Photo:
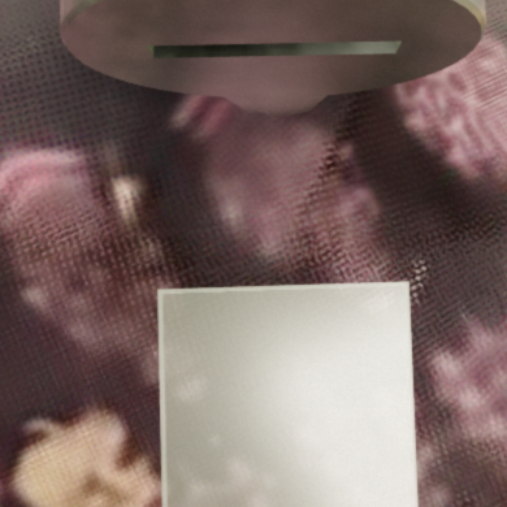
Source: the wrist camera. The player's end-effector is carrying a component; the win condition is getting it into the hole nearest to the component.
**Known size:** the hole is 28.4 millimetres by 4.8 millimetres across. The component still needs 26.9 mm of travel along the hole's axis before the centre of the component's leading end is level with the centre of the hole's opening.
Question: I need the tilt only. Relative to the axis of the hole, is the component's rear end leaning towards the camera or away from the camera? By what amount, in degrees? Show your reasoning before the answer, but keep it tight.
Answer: If it were straight, the component would be seen about 89° from end-on
It's seen about 89° from end-on
Its rear end leans 89 - 89 = 0°
So: 0°
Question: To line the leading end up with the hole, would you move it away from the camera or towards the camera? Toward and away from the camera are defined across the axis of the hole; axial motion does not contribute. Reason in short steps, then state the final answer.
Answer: Leading end at (283, 285), hole at (274, 49)
Gap along the axis ≈ 26.9 mm
Pushed straight in, it lands at (278, 39)
Its miss has a component of 9.8 px towards the camera
Scale that way ≈ 2.7 px/mm
Offset = 9.8 / 2.7 = 3.6 mm
So: Away
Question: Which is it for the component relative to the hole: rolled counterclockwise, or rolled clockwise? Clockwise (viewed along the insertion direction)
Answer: Counterclockwise
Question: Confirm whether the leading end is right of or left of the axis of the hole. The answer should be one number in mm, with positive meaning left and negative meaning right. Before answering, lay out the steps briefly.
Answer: Leading end at (283, 285), hole at (274, 49)
Gap along the axis ≈ 26.9 mm
Pushed straight in, it lands at (278, 39)
Its miss has a component of 4.0 px right
Scale that way ≈ 8.94 px/mm
Offset = 4.0 / 8.94 = 0.4 mm
So: -0.4
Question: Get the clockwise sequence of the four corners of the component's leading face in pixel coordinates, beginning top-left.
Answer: (157, 289), (409, 281), (406, 281), (162, 289)
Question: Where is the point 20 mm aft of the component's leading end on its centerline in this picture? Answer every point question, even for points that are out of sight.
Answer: (289, 474)
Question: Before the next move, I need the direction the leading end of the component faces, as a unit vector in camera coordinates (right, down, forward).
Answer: [-0.03, -1.00, 0.06]
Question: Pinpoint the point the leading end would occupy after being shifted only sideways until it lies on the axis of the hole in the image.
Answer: (279, 286)
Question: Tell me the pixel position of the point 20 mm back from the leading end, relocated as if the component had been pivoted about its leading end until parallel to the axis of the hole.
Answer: (287, 474)
